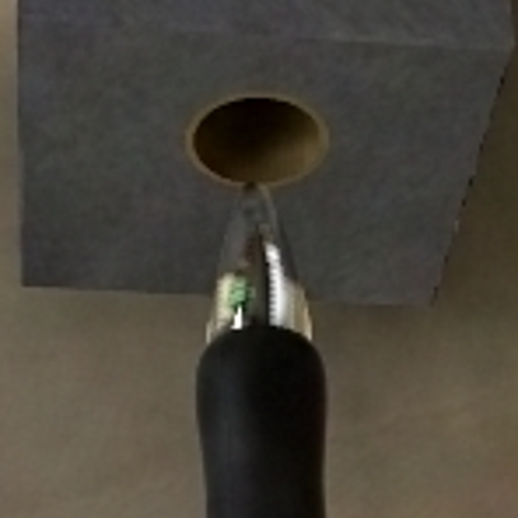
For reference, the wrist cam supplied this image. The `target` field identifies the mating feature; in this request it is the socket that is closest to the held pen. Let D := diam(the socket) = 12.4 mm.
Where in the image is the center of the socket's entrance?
x=257, y=141
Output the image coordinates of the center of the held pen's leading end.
x=254, y=189
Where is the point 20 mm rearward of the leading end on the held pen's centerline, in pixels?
x=260, y=373
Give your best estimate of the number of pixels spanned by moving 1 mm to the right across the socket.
10.3
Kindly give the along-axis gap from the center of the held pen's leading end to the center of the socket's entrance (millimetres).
8.2 mm
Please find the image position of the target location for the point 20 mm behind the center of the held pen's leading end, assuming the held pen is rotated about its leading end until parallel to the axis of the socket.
x=257, y=366
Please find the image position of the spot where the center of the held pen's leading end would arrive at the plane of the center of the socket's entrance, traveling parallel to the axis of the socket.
x=253, y=122
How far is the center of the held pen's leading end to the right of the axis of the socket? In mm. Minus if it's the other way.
-0.4
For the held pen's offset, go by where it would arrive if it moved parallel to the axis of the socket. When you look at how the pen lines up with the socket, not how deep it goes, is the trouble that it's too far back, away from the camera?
No
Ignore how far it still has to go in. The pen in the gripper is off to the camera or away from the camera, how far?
To the camera, 2.8 mm.
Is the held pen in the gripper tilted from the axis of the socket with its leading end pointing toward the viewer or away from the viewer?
Toward
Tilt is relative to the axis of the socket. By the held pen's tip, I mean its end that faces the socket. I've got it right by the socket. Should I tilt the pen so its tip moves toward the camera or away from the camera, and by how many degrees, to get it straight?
Tip away from the camera, 3°
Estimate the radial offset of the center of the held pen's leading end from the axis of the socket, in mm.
2.8 mm
